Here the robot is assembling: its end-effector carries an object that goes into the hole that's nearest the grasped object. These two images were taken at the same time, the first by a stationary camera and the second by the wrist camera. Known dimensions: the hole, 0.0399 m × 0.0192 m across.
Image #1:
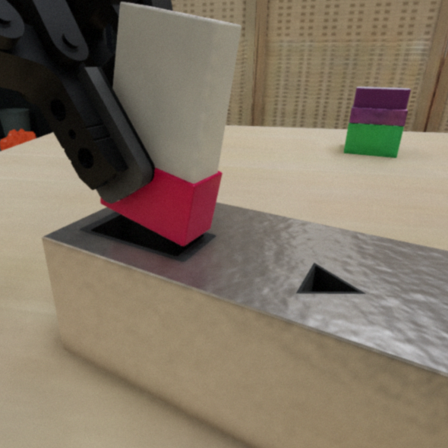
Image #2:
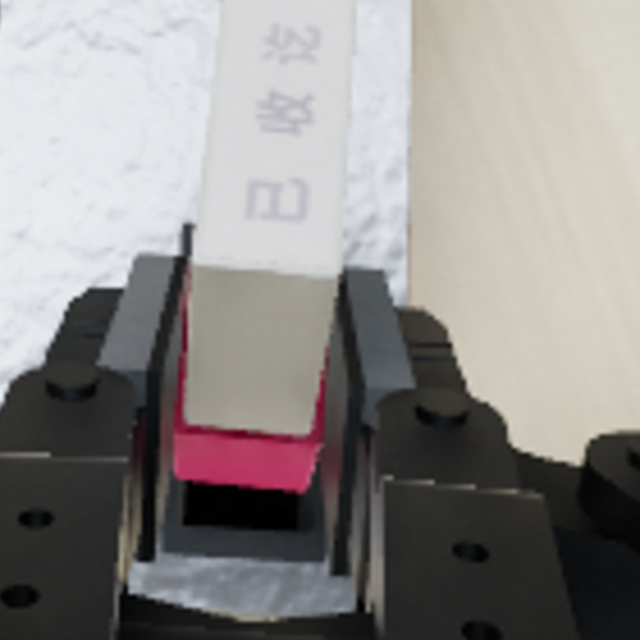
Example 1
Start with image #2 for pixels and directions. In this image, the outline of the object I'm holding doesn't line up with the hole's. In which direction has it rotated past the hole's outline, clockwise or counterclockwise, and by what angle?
Clockwise, 2.7°.

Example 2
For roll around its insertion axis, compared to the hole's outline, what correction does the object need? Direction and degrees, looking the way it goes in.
Counterclockwise 2.7°

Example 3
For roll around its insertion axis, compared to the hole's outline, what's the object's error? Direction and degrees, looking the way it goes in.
Clockwise 2.7°

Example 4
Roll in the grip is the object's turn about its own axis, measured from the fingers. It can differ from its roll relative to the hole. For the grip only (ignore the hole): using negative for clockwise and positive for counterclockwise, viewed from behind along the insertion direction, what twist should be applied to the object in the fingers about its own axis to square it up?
1.6°

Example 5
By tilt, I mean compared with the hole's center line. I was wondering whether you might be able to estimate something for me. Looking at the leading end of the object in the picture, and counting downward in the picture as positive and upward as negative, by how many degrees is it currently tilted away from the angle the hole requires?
+10.8°

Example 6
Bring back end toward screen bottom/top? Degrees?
Toward screen bottom, 10.8°

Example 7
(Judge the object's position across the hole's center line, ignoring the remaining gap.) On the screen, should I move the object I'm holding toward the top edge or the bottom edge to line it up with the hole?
bottom

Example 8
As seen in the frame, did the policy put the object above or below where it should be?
Above

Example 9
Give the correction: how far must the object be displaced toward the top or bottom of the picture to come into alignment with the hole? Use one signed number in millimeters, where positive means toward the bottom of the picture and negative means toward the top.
+4.1 mm
